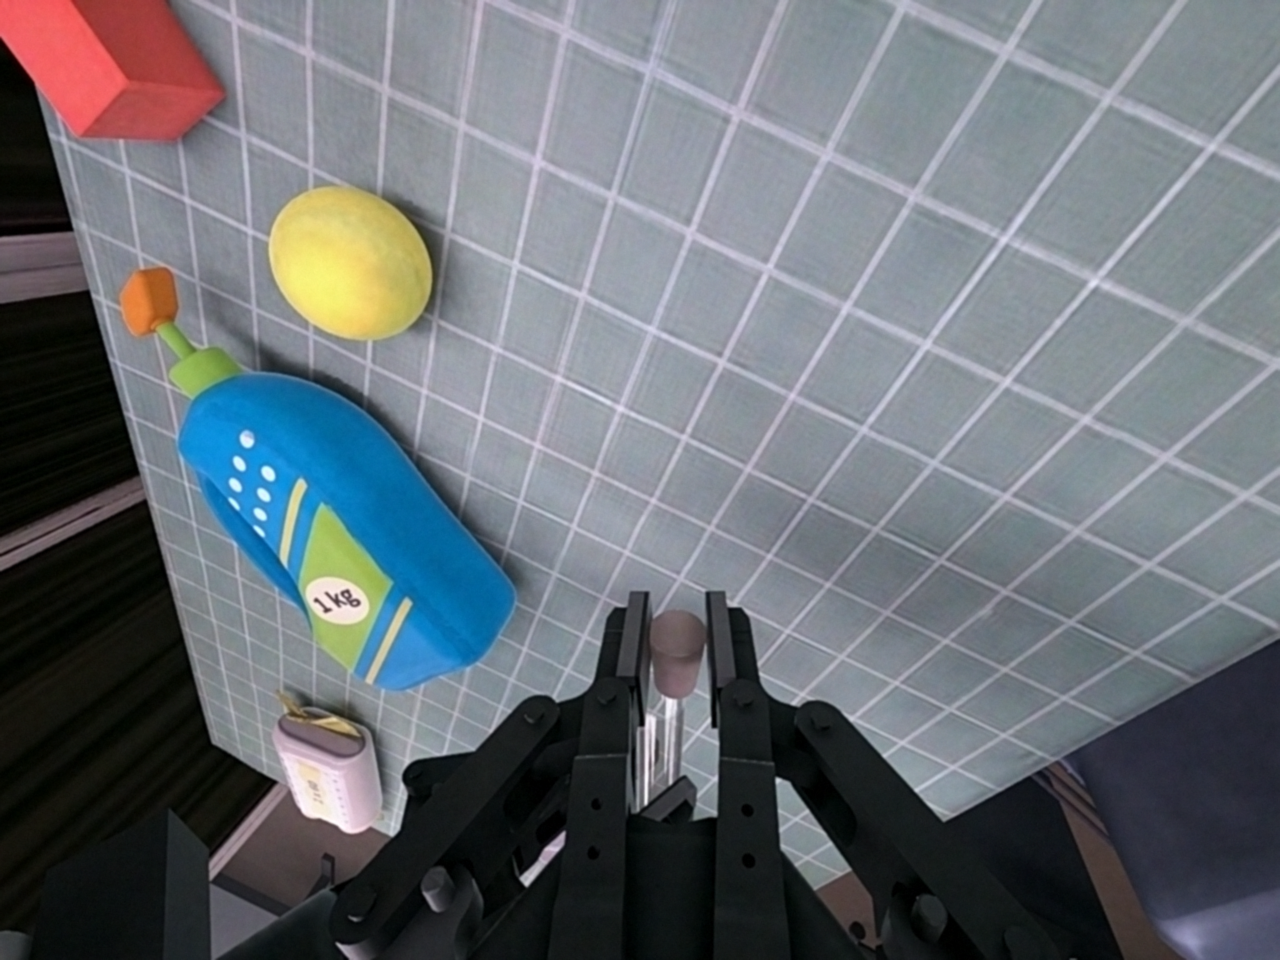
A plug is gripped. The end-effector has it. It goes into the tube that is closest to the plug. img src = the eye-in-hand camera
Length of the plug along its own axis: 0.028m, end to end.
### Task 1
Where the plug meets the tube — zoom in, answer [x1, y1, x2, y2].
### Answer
[590, 590, 780, 780]
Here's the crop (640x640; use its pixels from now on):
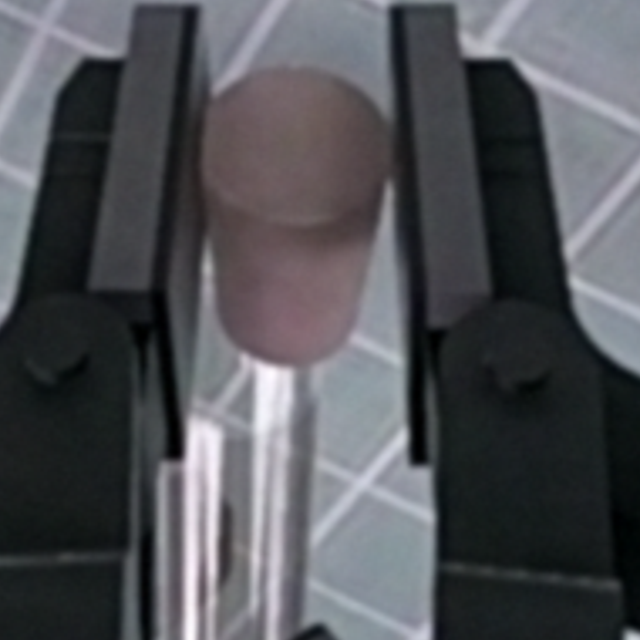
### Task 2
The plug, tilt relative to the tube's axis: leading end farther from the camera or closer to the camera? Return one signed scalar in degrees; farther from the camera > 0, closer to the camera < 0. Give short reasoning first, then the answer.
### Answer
Leading end at [286, 306]
20 mm back along its center line: [292, 187]
If it were straight, that would be at [293, 179]
The difference has a component of 8.3 px closer to the camera
At about 7.82 px/mm, that's 8.3 / 7.82 = 1.1 mm
Its back end leans asin(1.1 / 20) = 3° that way, so its leading end points farther from the camera
=> 3
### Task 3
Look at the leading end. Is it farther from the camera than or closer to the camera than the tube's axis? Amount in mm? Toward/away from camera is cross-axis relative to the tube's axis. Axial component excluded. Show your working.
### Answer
Leading end at [286, 306], tube at [240, 354]
Gap along the axis ≈ 13.0 mm
Pushed straight in, it lands at [283, 381]
Its miss has a component of 23.5 px closer to the camera
Scale that way ≈ 7.86 px/mm
Offset = 23.5 / 7.86 = 3.0 mm
=> Closer, 3.0 mm
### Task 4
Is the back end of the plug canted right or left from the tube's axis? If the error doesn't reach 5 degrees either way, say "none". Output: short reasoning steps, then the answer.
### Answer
Leading end at [286, 306]
20 mm back along its center line: [292, 187]
If it were straight, that would be at [293, 179]
The difference has a component of 0.3 px left
At about 9.88 px/mm, that's 0.3 / 9.88 = 0.0 mm
Its back end leans asin(0.0 / 20) = 0° that way
=> none
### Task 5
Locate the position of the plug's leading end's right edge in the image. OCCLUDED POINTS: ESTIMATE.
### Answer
[359, 310]
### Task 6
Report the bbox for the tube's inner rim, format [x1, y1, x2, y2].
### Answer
[166, 291, 315, 422]
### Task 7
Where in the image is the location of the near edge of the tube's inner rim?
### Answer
[237, 422]
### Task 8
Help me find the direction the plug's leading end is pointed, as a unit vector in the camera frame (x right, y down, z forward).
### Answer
[0.01, 0.82, 0.57]
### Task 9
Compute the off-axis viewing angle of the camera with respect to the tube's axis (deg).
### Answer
36 degrees
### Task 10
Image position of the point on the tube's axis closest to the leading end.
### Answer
[242, 279]
